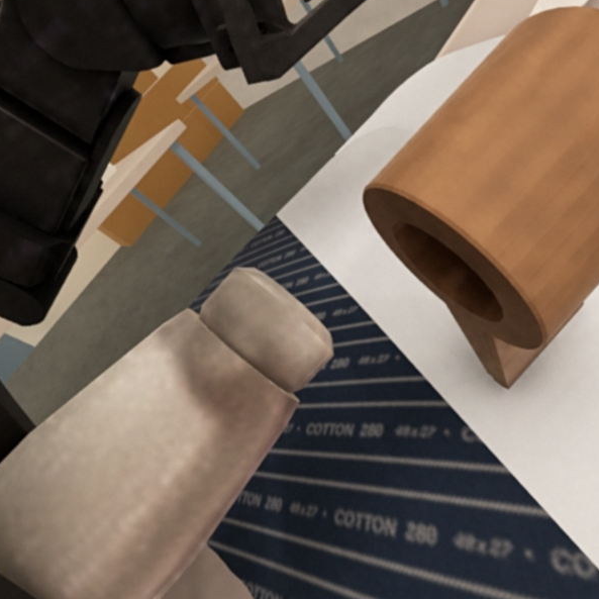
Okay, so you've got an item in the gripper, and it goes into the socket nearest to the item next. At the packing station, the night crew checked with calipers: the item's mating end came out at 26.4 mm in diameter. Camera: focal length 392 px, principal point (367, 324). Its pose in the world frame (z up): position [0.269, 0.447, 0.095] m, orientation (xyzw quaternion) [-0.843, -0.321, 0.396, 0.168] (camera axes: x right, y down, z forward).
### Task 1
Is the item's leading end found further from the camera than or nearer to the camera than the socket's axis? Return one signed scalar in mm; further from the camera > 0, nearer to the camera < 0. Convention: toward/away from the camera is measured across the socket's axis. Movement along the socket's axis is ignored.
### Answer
-5
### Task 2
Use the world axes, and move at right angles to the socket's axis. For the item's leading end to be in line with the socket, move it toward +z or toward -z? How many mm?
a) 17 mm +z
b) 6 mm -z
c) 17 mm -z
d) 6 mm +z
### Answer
c
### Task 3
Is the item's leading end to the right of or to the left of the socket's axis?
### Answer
left
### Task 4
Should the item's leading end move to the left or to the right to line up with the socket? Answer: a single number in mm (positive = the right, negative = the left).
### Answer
17
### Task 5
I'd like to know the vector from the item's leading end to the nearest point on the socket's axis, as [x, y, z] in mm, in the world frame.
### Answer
[5.6, 0.0, -16.9]
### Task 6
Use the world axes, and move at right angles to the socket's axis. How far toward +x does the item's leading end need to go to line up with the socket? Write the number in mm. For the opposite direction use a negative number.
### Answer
6
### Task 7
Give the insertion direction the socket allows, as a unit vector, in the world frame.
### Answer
[0.00, 1.00, 0.00]
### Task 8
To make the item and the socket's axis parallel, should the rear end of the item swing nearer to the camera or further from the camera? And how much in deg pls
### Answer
further, 10°
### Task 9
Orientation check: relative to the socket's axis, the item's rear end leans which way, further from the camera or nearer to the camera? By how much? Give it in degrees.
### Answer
nearer, 10°
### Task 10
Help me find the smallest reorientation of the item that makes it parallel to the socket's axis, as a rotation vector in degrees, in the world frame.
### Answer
[5, 0, -9]
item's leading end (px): (292, 304)
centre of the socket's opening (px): (445, 273)
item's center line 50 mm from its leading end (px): (71, 546)
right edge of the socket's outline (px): (496, 322)
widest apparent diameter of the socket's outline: 144 px
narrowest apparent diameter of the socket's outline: 37 px
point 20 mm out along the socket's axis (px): (376, 349)
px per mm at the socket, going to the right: 5.1
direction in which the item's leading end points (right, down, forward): [0.64, -0.75, 0.20]
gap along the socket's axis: 24 mm
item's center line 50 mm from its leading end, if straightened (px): (97, 516)
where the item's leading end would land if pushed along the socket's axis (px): (384, 205)
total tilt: 10°
